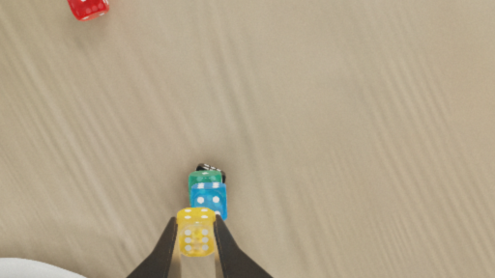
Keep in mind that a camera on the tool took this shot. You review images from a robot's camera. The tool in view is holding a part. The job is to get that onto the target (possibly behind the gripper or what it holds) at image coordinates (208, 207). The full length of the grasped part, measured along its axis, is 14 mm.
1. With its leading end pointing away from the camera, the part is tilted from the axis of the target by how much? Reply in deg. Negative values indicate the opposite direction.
-6
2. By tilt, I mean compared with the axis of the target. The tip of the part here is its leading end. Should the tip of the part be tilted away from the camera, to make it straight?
Yes
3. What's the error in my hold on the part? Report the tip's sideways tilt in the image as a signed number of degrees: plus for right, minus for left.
-5°
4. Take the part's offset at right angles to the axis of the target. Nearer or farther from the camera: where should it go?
nearer
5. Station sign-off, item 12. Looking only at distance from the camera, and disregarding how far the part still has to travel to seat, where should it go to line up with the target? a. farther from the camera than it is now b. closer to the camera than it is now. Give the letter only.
b
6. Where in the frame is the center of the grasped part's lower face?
[196, 223]
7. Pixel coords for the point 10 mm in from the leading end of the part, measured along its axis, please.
[196, 235]
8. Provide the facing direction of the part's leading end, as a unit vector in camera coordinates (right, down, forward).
[0.00, -0.33, 0.94]
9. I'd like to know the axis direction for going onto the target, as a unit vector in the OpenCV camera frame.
[0.06, -0.23, 0.97]
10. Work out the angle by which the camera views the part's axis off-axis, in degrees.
24
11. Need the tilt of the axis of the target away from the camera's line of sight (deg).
16
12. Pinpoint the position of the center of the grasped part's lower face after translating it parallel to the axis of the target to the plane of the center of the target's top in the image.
[197, 217]
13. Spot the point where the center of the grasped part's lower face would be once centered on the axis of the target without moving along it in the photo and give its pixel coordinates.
[207, 213]
